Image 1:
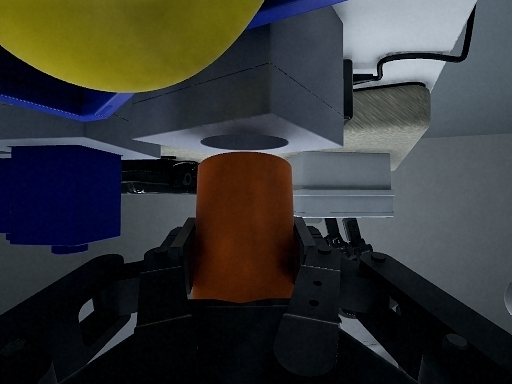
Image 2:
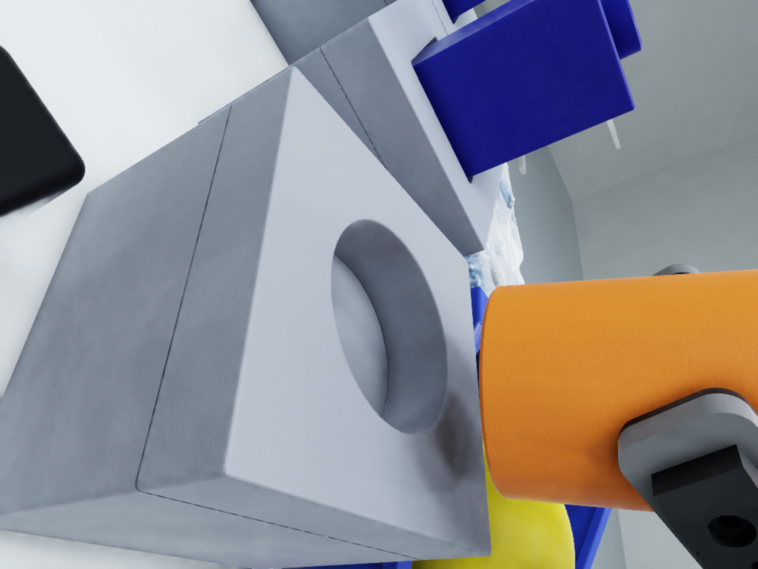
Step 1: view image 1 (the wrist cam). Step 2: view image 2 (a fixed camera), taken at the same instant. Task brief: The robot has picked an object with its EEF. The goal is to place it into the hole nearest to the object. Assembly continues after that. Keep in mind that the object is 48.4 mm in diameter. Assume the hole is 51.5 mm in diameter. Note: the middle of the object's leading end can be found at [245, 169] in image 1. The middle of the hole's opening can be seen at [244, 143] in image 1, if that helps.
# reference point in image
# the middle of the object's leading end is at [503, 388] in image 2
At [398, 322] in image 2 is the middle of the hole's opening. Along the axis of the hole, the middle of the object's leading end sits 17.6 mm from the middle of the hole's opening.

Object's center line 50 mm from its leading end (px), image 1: [245, 268]
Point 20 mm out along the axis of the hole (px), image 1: [244, 176]
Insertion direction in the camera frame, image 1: [0.00, -1.00, 0.02]
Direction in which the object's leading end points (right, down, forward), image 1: [-0.01, -0.97, 0.26]
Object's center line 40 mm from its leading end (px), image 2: [698, 390]
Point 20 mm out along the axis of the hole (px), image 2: [474, 300]
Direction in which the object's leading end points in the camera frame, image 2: [-0.91, 0.07, 0.40]
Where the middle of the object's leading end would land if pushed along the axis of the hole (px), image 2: [437, 402]
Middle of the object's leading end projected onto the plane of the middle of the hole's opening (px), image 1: [245, 135]

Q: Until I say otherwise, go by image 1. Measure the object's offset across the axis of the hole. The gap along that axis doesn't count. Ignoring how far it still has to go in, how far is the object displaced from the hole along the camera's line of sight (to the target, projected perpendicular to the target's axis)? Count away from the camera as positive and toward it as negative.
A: -23.3 mm

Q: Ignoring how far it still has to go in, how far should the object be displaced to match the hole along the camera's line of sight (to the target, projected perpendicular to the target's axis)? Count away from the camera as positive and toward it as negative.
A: +23.3 mm

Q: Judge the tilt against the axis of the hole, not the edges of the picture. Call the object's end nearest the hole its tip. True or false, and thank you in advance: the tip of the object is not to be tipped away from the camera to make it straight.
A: True

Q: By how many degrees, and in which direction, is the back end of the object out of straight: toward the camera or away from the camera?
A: 14°, toward the camera

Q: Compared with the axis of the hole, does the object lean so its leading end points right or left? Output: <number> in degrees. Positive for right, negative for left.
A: 0

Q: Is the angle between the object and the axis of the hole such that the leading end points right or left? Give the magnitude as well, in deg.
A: 0°
